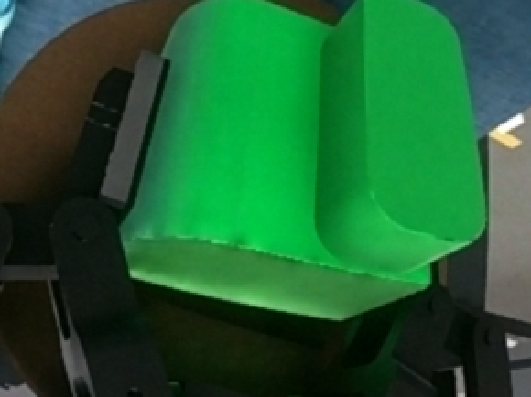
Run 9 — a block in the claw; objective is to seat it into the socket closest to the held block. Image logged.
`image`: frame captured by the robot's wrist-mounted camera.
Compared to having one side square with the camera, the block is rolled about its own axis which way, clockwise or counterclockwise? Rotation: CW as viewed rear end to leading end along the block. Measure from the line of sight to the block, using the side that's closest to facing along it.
counterclockwise

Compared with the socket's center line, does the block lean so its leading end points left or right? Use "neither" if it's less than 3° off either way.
neither

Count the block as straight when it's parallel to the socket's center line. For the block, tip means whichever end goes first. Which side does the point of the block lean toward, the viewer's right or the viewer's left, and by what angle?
The viewer's right, 2°

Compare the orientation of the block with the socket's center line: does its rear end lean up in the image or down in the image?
up

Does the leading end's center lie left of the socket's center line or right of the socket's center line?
left

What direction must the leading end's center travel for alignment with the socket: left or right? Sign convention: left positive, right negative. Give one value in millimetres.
-5

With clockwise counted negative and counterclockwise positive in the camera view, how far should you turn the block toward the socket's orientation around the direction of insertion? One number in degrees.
-5°

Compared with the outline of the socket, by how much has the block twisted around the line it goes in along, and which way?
Anticlockwise, 5°.

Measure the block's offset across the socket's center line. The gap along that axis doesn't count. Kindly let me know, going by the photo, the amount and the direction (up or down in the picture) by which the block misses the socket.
Up, 4 mm

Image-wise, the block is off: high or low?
High
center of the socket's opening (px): (249, 214)
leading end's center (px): (243, 189)
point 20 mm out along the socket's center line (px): (283, 194)
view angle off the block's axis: 32°
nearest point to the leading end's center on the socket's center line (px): (261, 207)
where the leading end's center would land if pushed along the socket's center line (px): (232, 197)
